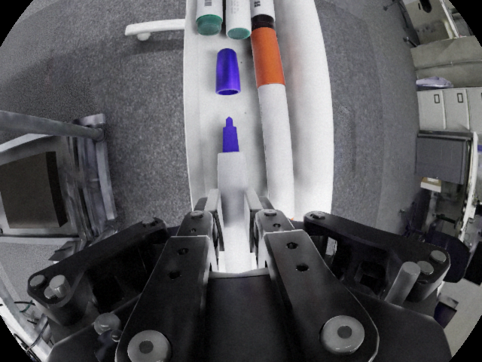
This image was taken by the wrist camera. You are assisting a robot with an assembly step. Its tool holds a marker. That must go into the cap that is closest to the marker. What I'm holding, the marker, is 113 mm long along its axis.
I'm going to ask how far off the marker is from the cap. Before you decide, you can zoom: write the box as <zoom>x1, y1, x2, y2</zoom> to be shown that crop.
<zoom>180, 70, 290, 180</zoom>
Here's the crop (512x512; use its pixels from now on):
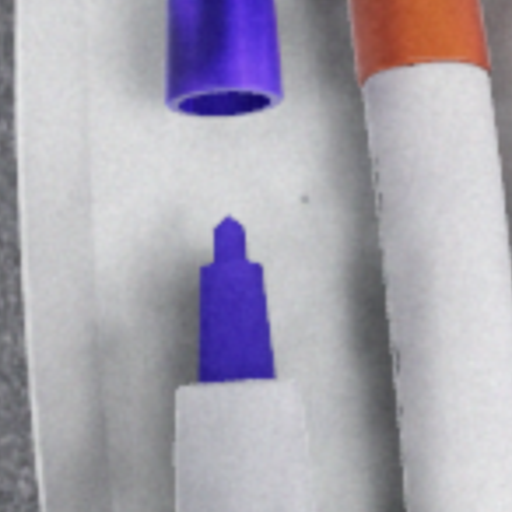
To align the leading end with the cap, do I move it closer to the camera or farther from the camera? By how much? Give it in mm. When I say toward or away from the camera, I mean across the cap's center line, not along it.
0 mm
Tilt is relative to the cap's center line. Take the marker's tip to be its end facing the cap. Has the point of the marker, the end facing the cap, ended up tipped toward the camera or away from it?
Away from it
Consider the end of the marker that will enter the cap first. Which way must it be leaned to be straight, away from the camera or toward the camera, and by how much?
Toward the camera, 5.9°
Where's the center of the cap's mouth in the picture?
[224, 103]
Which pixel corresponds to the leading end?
[228, 213]
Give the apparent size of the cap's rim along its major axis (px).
92 px
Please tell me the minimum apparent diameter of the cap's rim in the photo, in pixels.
23 px
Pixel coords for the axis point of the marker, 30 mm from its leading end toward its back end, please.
[241, 447]
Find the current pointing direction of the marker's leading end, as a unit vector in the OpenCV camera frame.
[-0.06, -0.99, -0.10]
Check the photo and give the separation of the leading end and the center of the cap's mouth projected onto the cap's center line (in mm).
15 mm
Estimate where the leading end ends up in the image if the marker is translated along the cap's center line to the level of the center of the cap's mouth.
[223, 104]
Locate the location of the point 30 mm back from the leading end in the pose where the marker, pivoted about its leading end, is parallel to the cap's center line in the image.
[240, 445]
